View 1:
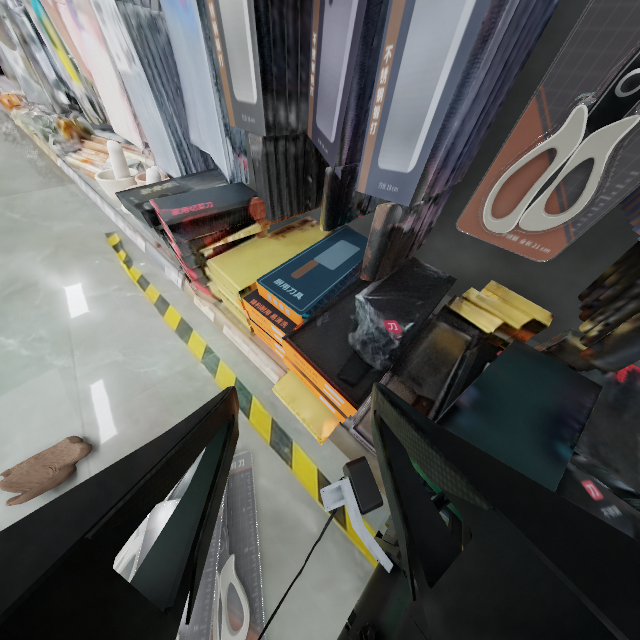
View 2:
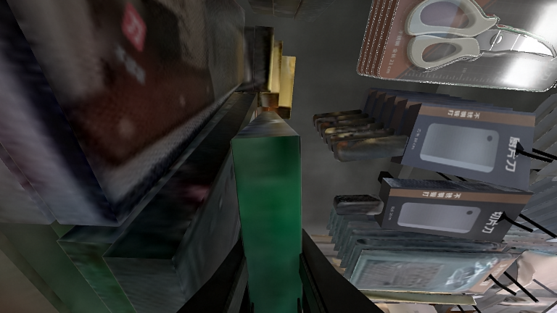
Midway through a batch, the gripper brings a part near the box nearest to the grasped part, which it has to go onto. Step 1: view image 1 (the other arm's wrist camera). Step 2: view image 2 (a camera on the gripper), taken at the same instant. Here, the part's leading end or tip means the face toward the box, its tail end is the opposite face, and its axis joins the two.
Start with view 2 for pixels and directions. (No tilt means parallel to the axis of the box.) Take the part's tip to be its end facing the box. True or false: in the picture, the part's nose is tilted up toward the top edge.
False
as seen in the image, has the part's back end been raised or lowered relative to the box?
it's been raised.
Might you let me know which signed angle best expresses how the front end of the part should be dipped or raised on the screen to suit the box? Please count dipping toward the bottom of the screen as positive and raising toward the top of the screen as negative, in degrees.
-7°
